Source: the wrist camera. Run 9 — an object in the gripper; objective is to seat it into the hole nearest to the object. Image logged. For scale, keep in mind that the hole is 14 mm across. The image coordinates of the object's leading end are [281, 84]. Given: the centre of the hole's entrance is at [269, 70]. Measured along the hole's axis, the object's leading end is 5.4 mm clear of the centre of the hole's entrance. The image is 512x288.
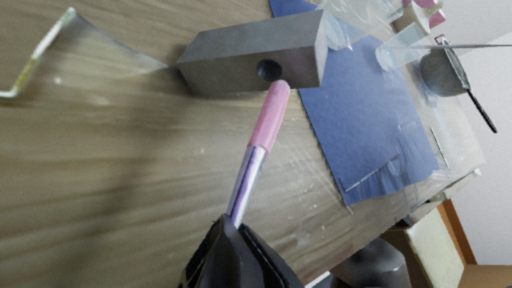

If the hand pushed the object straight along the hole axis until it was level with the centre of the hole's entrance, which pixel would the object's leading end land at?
[284, 77]
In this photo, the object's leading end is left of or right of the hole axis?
Right
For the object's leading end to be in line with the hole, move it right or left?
Left
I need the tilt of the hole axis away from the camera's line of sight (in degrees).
39 degrees
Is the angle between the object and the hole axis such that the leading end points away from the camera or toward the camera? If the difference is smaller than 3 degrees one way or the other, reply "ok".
ok
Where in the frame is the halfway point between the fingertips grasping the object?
[232, 223]
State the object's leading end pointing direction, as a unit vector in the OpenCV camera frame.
[0.29, -0.78, 0.55]
